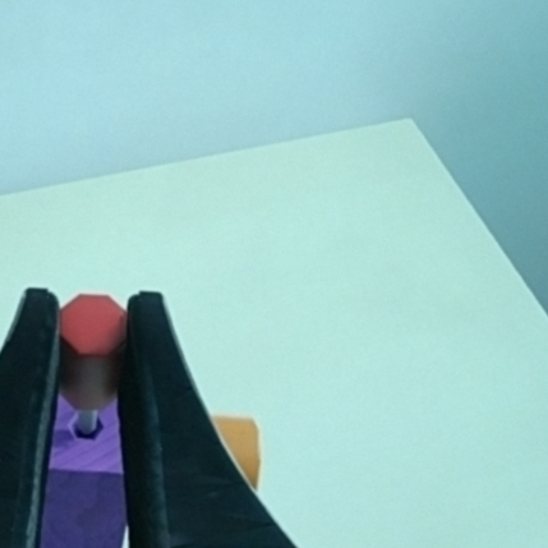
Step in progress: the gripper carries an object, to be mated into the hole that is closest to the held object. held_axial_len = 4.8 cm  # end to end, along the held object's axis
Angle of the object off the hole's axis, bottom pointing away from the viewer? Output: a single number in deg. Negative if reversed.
4
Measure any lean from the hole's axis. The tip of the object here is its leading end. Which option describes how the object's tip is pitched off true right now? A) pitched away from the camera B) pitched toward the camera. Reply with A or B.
A
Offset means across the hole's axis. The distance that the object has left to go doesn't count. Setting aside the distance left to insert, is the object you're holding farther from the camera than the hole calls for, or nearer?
Nearer
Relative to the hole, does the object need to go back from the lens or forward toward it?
Back from the lens, 2 mm.
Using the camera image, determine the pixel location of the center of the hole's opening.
(85, 426)
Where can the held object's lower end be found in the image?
(86, 429)
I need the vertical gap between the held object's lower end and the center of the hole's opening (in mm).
2 mm
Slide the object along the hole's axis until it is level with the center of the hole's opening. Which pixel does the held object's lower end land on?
(86, 433)
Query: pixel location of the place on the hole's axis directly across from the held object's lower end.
(85, 422)
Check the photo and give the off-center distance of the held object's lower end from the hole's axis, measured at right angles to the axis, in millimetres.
2 mm
